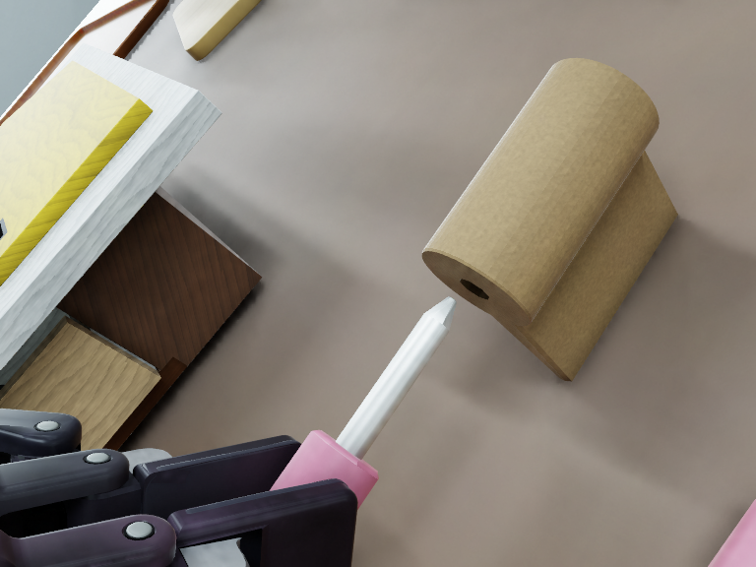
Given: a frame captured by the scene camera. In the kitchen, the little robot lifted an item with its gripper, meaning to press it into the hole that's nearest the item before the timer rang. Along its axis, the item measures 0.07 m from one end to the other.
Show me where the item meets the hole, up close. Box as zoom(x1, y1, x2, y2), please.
zoom(370, 250, 560, 440)
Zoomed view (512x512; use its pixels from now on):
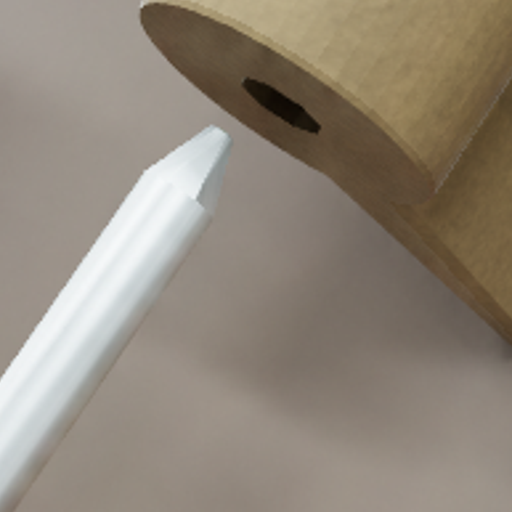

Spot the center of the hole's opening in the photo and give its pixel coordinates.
(280, 105)

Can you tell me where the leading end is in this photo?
(223, 132)

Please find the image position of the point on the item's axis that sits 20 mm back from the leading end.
(93, 321)

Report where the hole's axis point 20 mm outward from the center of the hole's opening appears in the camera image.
(152, 294)

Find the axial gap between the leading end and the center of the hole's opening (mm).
4.9

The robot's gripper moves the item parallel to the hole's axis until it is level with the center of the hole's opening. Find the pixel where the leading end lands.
(253, 87)

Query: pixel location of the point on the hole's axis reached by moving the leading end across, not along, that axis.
(250, 150)

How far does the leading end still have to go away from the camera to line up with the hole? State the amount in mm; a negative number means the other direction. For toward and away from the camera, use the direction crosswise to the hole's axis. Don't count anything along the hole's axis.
+0.2

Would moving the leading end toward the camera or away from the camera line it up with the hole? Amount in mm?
0.2 mm away

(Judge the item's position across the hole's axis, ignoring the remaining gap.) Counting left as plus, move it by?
-2.8 mm

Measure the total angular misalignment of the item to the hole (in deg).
1

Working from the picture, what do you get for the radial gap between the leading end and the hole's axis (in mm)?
2.8
